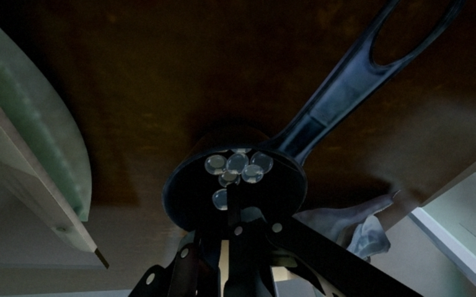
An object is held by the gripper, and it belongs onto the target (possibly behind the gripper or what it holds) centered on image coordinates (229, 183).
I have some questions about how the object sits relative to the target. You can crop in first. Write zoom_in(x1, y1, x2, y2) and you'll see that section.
zoom_in(150, 140, 250, 240)
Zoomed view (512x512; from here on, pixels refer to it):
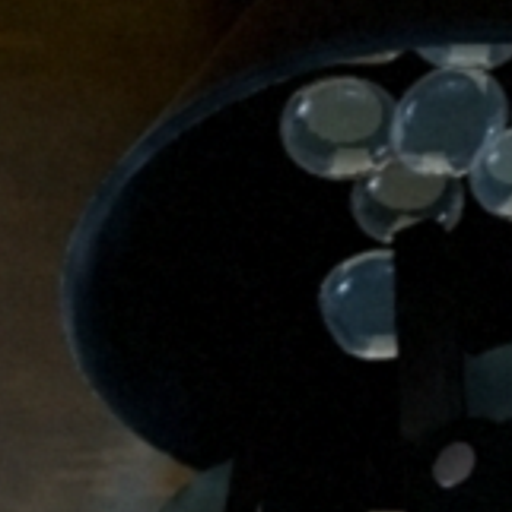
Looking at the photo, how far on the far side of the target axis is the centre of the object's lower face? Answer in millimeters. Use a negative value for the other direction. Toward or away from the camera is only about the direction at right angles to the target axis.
2
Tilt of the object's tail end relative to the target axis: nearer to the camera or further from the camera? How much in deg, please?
nearer, 10.0 degrees
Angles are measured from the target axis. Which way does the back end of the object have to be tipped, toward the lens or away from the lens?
Away from the lens
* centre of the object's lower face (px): (382, 288)
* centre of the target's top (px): (408, 225)
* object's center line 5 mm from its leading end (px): (383, 312)
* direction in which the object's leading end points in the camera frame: [-0.08, -0.43, 0.90]
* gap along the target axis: 11 mm
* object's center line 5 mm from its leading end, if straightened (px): (383, 316)
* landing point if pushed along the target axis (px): (382, 235)
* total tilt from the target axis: 10.0 degrees
